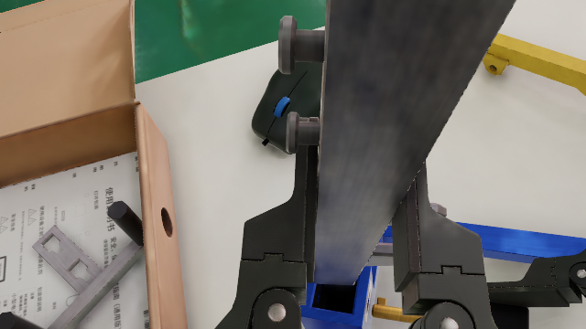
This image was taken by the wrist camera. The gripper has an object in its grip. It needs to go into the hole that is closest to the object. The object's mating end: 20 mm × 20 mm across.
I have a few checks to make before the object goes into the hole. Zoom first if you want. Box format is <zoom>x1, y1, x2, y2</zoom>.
<zoom>260, 159, 430, 329</zoom>
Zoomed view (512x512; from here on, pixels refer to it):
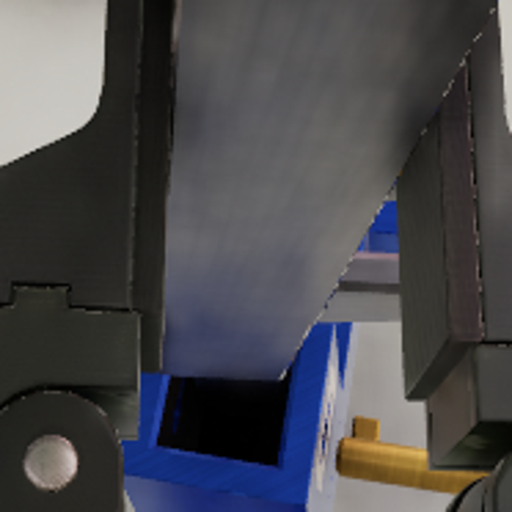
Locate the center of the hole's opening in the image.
[226, 395]
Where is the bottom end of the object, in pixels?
[221, 314]
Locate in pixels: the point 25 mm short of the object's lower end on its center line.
[229, 283]
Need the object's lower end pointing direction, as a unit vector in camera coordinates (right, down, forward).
[0.02, 0.35, 0.94]
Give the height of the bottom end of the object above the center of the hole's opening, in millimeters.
22
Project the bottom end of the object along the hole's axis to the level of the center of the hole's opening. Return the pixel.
[232, 361]
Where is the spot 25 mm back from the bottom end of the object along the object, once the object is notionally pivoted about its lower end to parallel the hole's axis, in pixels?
[205, 252]
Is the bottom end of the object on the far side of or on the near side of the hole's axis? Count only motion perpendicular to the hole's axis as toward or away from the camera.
Far side
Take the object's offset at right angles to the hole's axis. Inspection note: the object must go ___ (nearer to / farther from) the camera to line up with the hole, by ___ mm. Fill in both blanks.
Nearer to, 5 mm
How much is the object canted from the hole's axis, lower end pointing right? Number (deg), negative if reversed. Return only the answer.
-5
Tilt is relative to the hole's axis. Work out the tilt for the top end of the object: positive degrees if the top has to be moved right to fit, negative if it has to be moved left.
-5°
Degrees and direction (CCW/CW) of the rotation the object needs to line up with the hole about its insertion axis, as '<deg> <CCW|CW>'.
8 CW
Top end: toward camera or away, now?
toward
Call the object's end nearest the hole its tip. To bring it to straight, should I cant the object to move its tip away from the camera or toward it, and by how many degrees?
Tip toward the camera, 12°
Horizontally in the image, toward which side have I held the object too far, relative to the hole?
The right.
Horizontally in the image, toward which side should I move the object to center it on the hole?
The left.
